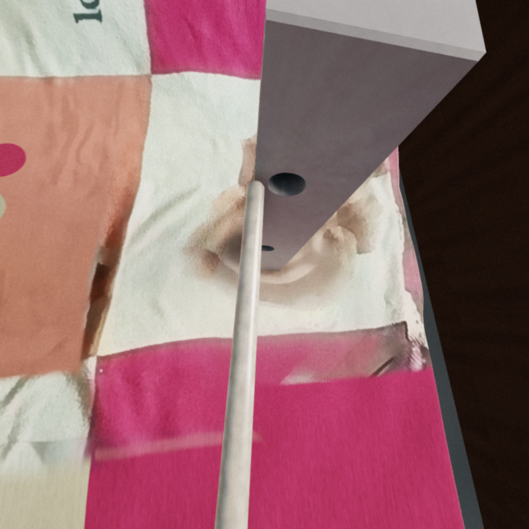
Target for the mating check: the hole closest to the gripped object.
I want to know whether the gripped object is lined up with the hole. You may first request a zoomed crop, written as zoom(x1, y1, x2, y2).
zoom(150, 110, 340, 300)
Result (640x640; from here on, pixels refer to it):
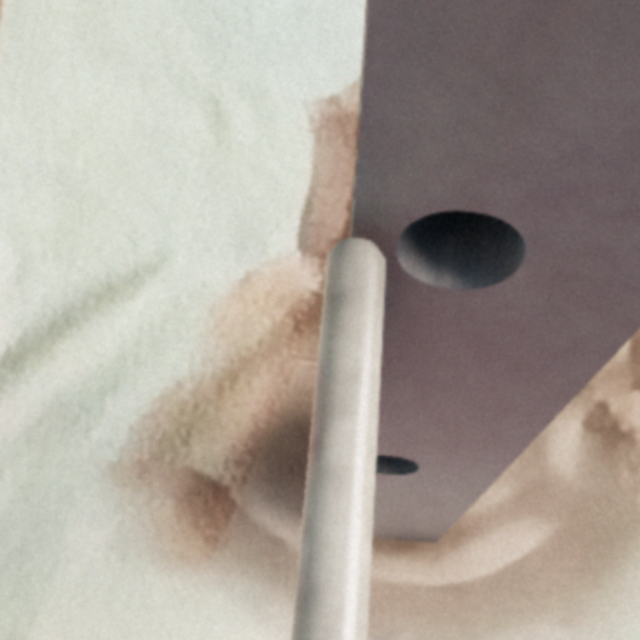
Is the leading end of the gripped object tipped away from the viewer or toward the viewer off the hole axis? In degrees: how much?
Toward, 1°
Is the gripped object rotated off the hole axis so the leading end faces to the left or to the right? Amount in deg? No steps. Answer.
Left, 2°
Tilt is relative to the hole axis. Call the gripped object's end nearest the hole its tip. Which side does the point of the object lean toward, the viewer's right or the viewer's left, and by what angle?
The viewer's left, 2°
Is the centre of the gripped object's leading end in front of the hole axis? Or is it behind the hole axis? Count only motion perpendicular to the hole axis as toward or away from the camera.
In front
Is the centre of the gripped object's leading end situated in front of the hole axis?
Yes
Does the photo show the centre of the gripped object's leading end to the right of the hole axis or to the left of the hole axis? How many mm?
Left, 8.2 mm
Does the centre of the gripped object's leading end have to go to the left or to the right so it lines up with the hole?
Right
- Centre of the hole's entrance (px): [459, 253]
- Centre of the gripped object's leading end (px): [357, 251]
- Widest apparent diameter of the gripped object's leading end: 59 px
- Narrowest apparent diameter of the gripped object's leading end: 35 px
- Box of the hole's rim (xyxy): [396, 211, 525, 289]
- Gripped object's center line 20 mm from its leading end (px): [339, 498]
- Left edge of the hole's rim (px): [395, 248]
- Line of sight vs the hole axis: 56°
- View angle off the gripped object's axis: 57°
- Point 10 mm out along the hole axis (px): [452, 365]
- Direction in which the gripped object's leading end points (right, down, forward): [0.06, -0.98, 0.21]
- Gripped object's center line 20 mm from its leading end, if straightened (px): [331, 497]
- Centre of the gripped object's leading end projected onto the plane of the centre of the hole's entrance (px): [360, 227]
